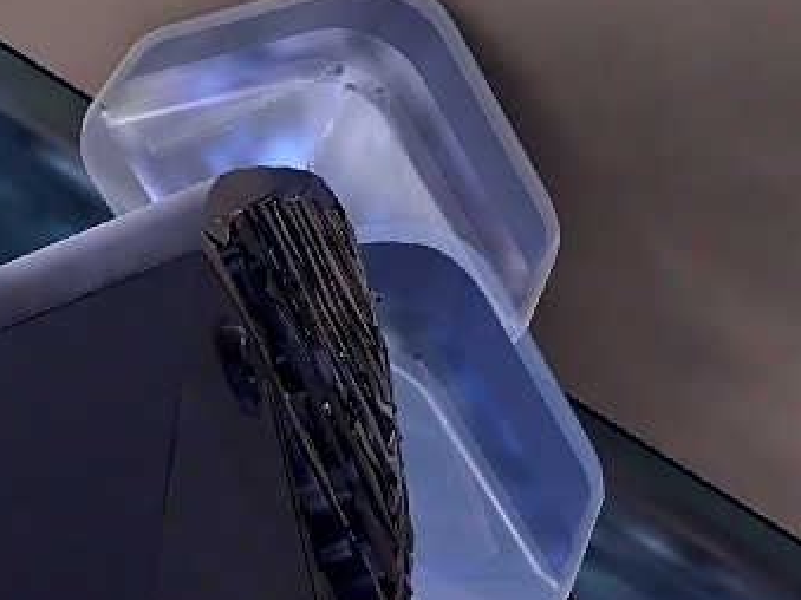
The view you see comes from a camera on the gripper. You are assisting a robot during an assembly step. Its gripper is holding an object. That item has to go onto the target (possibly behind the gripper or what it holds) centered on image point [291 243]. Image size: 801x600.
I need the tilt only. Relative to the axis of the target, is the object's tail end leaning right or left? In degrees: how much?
0°
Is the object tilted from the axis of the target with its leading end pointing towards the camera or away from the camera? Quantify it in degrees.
towards, 1°
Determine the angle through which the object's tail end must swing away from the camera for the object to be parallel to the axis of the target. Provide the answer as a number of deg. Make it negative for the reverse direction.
-1
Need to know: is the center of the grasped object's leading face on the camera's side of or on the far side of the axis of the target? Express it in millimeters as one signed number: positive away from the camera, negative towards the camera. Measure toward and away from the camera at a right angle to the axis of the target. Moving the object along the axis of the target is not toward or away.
3.7
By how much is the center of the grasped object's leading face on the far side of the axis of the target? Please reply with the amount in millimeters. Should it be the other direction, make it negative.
3.7
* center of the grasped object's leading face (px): (377, 376)
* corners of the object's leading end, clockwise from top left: (126, 251), (464, 199), (634, 504), (306, 520)
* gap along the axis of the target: 5.9 mm
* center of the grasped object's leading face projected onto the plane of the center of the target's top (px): (399, 330)
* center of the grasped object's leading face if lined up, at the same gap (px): (266, 287)
